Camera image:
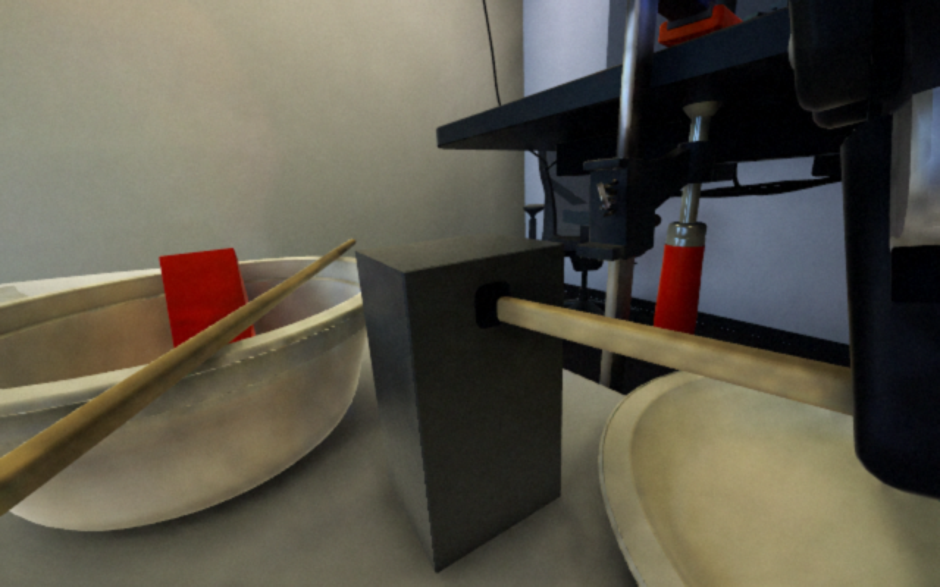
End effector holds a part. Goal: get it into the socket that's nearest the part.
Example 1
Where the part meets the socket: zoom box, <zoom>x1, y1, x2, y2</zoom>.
<zoom>430, 220, 580, 370</zoom>
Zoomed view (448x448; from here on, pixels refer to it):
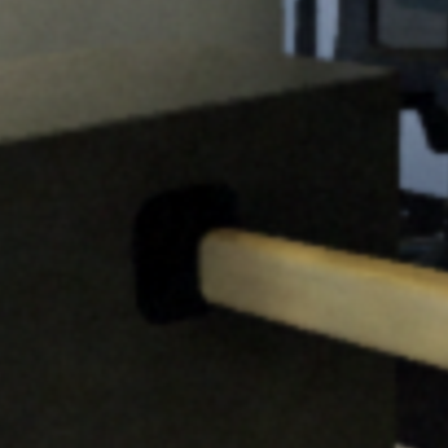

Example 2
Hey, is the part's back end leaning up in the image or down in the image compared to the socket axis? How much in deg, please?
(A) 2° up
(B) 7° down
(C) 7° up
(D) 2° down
C

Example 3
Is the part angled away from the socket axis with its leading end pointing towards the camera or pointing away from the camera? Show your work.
Leading end at (212, 263)
10 mm back along its center line: (327, 291)
If it were straight, that would be at (302, 300)
The difference has a component of 22.7 px away from the camera
At about 10.89 px/mm, that's 22.7 / 10.89 = 2.1 mm
Its back end leans asin(2.1 / 10) = 12° that way, so its leading end points towards the camera
Answer: Towards

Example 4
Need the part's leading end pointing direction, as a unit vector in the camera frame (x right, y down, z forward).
[-0.71, -0.16, 0.69]

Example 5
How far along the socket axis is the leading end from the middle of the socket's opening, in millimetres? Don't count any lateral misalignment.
3.7 mm

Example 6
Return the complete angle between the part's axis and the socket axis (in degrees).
14°
